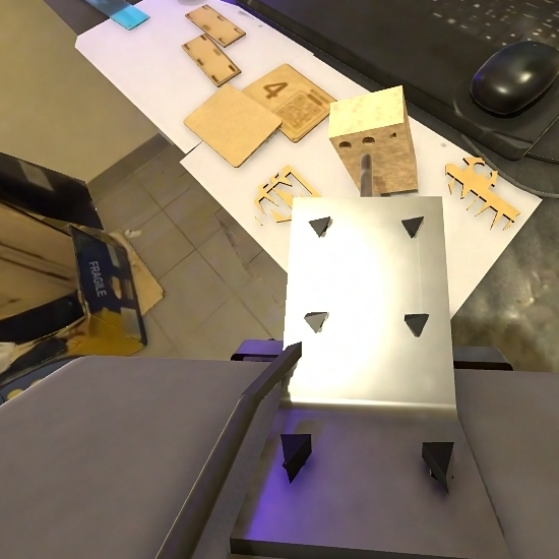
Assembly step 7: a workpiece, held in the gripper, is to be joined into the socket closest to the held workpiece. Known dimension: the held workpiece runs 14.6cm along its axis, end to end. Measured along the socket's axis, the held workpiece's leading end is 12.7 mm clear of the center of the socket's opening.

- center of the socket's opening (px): (368, 141)
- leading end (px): (366, 157)
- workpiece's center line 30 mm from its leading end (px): (366, 192)
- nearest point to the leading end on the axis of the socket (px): (368, 156)

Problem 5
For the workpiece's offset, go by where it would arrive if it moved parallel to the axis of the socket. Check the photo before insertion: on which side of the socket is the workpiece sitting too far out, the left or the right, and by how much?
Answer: The left, 1 mm

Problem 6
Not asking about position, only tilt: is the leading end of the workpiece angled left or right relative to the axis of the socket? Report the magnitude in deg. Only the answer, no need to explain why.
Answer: left, 1°

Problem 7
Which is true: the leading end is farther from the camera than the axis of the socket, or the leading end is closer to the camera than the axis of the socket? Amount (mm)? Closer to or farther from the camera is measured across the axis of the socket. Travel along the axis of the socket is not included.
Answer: farther, 1 mm

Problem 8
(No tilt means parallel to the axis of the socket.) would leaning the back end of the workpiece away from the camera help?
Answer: yes

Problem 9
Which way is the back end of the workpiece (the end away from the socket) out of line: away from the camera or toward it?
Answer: Toward it
